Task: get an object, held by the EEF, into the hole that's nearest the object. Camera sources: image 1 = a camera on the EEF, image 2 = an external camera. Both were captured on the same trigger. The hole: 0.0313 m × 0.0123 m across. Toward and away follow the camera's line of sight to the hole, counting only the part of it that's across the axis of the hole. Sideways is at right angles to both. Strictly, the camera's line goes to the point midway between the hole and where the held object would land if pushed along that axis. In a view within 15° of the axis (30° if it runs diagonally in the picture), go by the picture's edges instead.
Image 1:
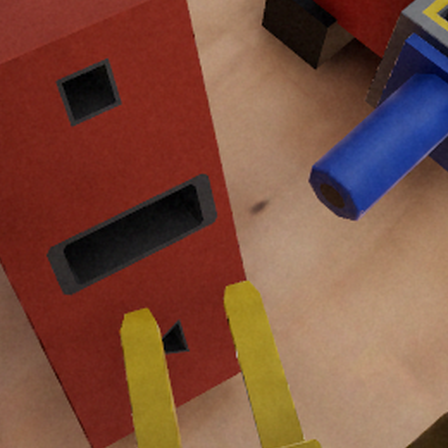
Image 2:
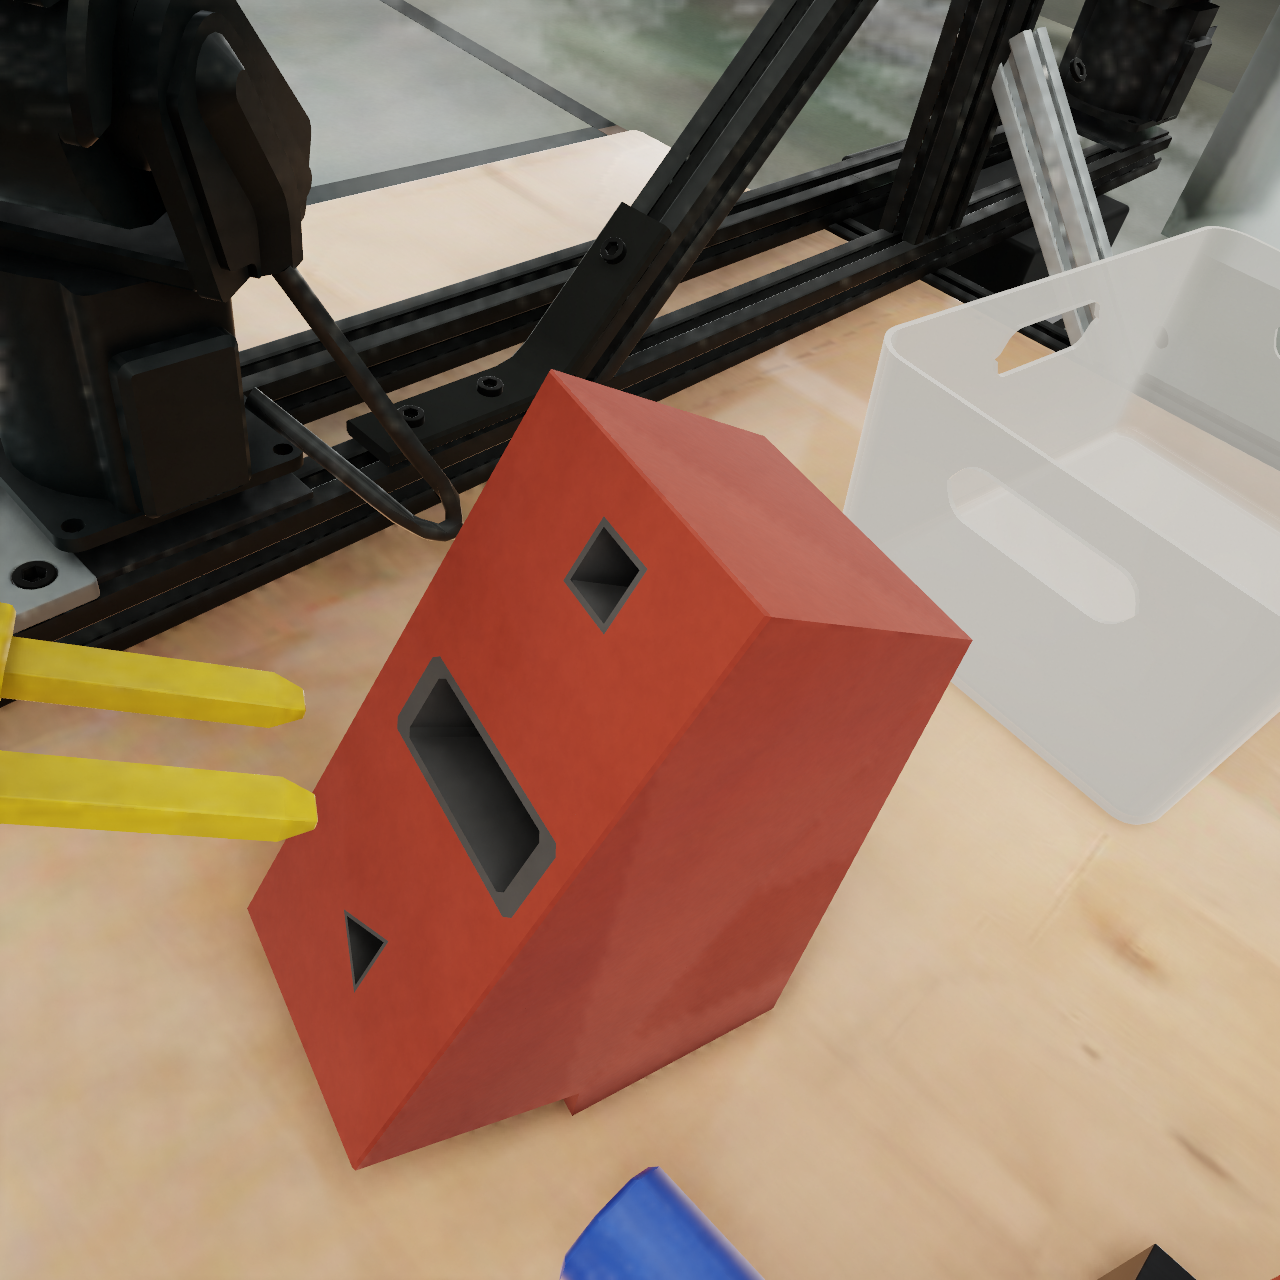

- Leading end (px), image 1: (186, 298)
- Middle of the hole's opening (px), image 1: (135, 234)
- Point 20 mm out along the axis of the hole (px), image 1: (177, 293)
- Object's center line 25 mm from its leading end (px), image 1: (215, 425)
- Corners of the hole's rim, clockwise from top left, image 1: (61, 247), (194, 182), (204, 222), (77, 286)
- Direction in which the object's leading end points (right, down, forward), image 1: [-0.16, -0.70, 0.70]
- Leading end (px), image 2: (309, 754)
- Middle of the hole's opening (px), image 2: (469, 781)
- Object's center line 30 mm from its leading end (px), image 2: (25, 725)
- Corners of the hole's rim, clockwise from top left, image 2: (442, 672), (543, 837), (499, 897), (406, 732)
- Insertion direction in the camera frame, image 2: [0.68, 0.05, 0.73]
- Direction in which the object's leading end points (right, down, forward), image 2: [0.87, 0.15, 0.47]
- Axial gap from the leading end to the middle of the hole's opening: 27.3 mm
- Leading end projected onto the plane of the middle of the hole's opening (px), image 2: (488, 750)
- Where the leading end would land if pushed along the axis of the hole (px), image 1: (128, 215)
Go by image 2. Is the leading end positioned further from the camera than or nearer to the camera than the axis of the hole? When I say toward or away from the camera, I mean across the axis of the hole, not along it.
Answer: Nearer
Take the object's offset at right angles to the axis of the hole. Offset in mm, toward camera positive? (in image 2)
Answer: 4.2 mm
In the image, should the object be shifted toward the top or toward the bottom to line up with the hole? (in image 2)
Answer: Toward the bottom
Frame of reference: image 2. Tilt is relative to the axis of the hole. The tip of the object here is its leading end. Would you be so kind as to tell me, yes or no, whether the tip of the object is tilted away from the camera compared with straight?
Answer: No
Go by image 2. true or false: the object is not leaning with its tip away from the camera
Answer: true
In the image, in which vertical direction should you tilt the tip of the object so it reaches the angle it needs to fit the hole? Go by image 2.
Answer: Up
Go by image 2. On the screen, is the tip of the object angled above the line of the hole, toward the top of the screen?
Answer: No
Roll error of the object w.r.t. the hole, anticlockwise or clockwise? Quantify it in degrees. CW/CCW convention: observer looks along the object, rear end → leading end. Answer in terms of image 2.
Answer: Anticlockwise, 3 degrees
